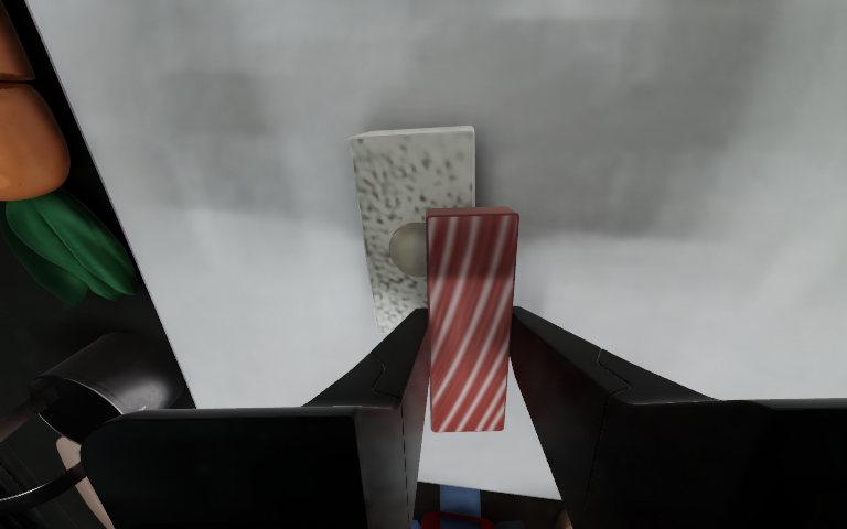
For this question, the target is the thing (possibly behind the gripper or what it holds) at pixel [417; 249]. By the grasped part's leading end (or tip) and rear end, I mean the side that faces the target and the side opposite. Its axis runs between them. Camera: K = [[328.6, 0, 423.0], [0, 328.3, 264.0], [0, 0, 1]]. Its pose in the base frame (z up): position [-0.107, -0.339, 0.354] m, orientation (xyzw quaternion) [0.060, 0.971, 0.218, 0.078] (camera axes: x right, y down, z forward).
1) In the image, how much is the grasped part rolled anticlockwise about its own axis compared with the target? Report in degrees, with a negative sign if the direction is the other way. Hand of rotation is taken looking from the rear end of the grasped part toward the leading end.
-1
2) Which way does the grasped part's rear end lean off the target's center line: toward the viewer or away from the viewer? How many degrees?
toward, 7°
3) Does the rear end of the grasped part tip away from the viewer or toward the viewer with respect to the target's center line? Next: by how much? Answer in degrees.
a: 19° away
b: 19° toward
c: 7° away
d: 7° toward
d
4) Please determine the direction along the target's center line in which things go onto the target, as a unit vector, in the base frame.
[0.00, 0.00, -1.00]
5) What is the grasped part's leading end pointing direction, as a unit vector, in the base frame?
[0.14, 0.08, -0.99]
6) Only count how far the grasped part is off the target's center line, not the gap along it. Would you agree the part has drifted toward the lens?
No
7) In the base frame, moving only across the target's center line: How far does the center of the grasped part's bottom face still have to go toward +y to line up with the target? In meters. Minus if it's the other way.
-0.024
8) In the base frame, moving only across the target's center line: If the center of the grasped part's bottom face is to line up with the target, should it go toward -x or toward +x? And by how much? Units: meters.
+x, 0.013 m
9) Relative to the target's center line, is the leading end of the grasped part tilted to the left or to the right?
left
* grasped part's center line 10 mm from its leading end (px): (469, 335)
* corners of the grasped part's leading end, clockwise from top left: (424, 207), (510, 205), (497, 407), (430, 409)
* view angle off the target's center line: 25°
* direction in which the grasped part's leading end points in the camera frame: [0.00, -0.34, 0.94]
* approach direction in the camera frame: [0.13, -0.43, 0.89]
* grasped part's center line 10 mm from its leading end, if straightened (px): (465, 338)
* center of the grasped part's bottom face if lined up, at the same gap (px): (414, 256)
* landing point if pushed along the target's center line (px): (465, 309)
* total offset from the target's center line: 0.028 m
